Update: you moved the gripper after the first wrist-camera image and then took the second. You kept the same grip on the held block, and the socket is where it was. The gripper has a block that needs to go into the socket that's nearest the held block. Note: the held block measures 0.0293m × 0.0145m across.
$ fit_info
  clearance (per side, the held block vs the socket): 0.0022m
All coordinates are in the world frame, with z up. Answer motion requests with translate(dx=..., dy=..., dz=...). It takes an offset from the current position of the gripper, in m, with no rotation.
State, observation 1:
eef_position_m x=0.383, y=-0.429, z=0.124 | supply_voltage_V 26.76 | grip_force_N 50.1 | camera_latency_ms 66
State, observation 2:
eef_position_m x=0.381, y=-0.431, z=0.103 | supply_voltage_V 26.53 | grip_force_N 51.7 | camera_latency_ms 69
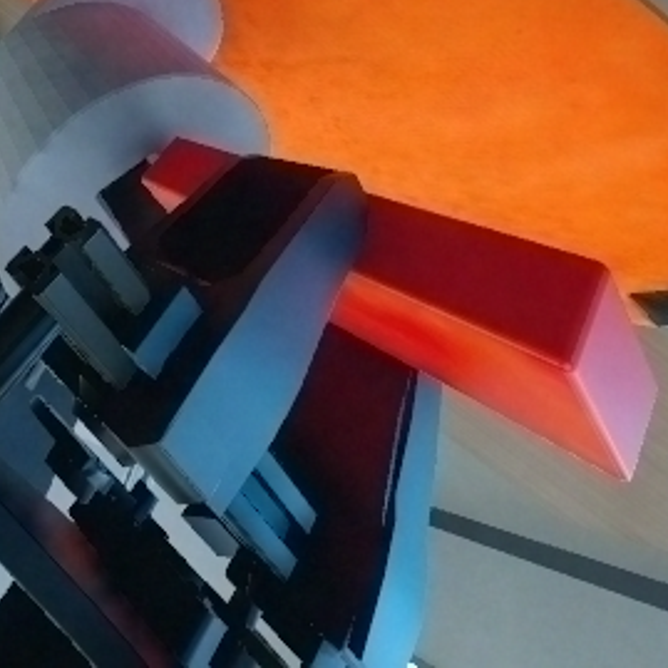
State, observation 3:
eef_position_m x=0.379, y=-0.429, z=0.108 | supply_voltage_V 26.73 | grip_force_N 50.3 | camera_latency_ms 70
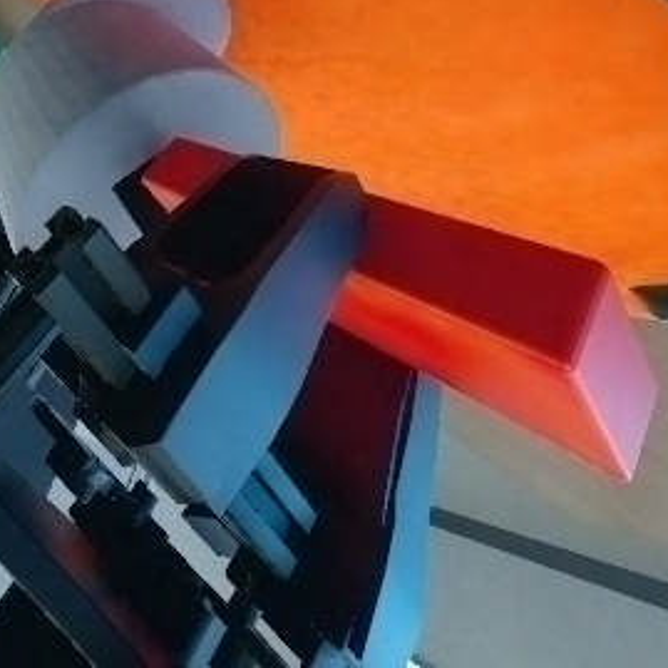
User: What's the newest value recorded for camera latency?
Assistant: 70 ms
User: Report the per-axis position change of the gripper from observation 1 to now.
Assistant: x=-0.004, y=0.000, z=-0.016
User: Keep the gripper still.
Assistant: translate(dx=0.000, dy=0.000, dz=0.000)
